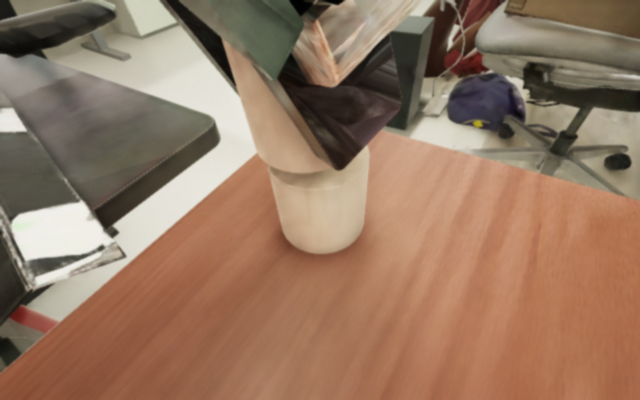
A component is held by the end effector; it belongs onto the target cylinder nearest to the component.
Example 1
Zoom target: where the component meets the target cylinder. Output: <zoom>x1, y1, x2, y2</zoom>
<zoom>230, 50, 420, 240</zoom>
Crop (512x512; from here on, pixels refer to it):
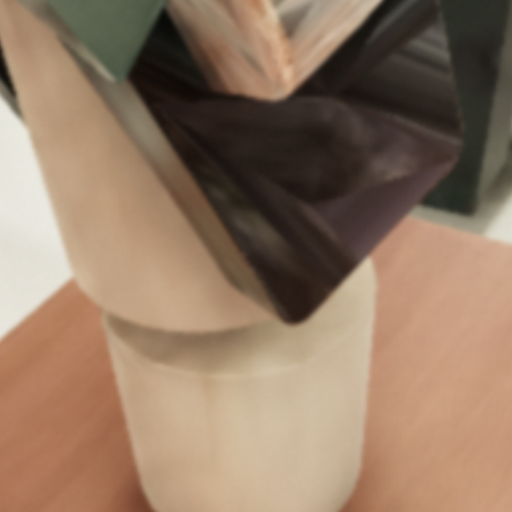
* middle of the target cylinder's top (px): (236, 277)
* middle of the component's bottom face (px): (210, 234)
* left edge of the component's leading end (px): (68, 251)
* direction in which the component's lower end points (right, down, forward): [0.09, 0.64, 0.76]
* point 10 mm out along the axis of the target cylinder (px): (228, 193)
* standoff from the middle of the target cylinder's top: 4.3 mm
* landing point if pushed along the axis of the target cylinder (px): (215, 268)

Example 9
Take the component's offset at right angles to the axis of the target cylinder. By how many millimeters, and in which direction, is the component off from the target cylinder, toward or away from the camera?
1.9 mm away from the camera

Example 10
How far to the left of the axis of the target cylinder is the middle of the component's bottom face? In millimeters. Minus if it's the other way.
+2.1

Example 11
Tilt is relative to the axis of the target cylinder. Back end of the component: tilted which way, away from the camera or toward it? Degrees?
Toward the camera, 3°

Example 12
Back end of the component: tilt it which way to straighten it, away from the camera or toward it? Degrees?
Away from the camera, 3°

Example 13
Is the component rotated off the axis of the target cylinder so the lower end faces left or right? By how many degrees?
right, 1°
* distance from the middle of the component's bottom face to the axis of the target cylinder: 2.8 mm
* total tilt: 3°
